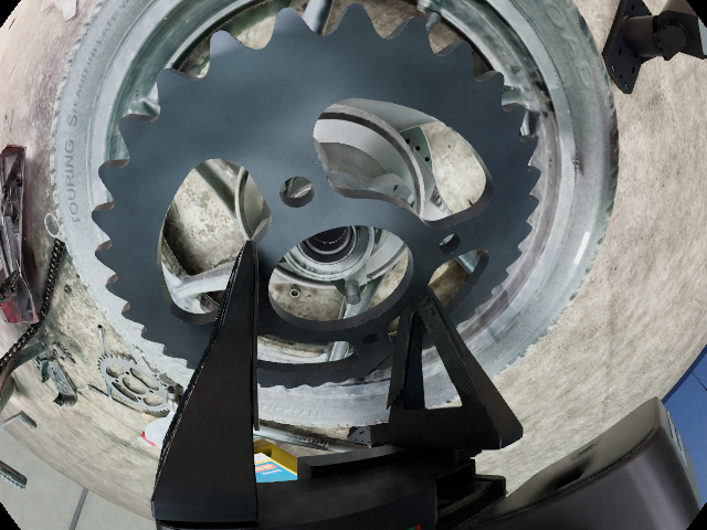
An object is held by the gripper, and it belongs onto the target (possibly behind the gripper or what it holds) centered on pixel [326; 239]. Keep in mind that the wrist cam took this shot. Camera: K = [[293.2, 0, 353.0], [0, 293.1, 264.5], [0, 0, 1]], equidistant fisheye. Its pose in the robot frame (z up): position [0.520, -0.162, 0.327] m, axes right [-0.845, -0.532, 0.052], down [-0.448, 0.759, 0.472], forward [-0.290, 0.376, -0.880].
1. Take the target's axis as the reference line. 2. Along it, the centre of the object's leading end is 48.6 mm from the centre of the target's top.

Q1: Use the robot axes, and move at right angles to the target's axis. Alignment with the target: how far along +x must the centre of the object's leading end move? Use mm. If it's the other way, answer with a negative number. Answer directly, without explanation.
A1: 4
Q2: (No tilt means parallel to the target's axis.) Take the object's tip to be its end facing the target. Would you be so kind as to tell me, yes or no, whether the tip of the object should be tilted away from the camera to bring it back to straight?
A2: Yes
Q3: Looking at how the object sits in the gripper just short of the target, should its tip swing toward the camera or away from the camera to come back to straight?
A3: Its tip should swing 15° away from the camera.
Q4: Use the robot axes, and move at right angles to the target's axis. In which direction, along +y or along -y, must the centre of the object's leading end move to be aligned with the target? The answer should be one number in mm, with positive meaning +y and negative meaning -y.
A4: 7
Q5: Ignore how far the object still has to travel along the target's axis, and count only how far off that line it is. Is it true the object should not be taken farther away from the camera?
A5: No
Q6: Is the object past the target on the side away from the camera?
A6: No
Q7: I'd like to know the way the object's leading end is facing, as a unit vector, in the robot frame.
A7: [0.31, -0.11, -0.94]
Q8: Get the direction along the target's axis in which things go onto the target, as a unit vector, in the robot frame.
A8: [0.00, 0.00, -1.00]
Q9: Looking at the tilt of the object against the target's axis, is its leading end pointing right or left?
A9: Left
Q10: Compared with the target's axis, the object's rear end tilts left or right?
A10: Right
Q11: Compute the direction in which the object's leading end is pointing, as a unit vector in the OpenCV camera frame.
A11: [-0.25, -0.67, 0.70]
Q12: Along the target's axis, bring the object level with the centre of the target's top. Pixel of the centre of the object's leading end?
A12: (339, 232)
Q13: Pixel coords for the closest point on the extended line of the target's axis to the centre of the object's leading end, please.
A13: (322, 285)
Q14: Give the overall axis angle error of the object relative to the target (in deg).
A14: 19
